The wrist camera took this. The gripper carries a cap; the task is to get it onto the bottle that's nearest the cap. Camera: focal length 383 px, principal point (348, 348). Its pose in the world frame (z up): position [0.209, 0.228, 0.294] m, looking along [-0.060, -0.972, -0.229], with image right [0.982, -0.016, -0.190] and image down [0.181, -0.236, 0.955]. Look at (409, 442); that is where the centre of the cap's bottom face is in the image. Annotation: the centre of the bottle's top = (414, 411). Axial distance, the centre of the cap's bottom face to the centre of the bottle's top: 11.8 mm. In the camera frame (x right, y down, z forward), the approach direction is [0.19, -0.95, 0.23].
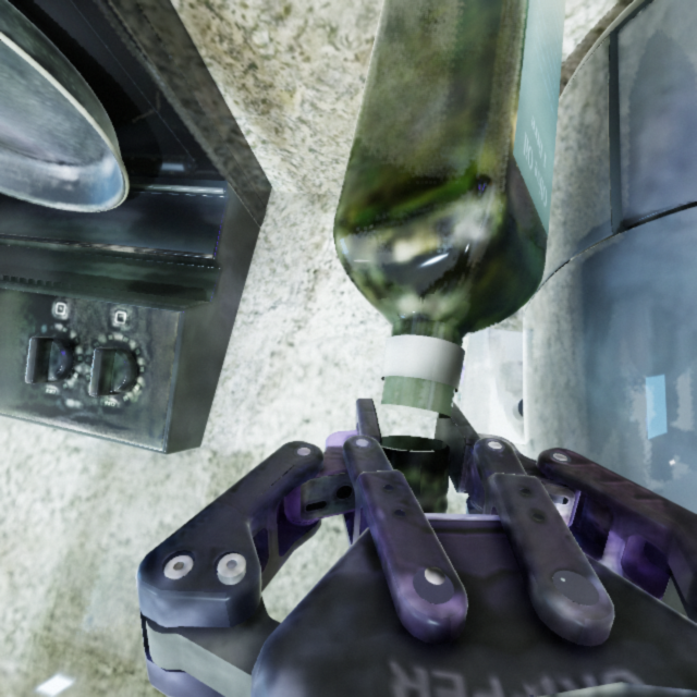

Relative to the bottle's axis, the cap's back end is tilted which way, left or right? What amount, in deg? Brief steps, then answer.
Leading end at (409, 442)
10 mm back along its center line: (409, 468)
If it were straight, that would be at (405, 468)
The difference has a component of 3.1 px right
At about 2.6 px/mm, that's 3.1 / 2.6 = 1.2 mm
Its back end leans asin(1.2 / 10) = 7° that way, so its leading end points left
Final answer: Right, 7°

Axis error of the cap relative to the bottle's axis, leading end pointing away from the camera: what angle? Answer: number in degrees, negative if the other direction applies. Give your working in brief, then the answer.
If it were straight, the cap would be seen about 89° from end-on
It's seen about 101° from end-on
Its back end leans 101 - 89 = 12° away from the camera, so its leading end points towards the camera
Final answer: -12

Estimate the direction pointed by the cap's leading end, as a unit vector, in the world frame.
[-0.15, 0.20, -0.97]

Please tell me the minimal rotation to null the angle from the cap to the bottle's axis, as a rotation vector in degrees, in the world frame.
[-12, -9, 0]

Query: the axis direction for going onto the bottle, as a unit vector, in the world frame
[0.00, 0.00, -1.00]

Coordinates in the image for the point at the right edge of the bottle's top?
(451, 418)

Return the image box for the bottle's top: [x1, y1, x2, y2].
[380, 404, 451, 418]

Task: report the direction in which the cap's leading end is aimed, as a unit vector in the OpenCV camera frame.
[0.04, -1.00, 0.03]

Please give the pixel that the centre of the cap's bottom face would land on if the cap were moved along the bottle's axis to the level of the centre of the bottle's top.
(414, 413)

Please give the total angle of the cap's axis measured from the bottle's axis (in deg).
15°
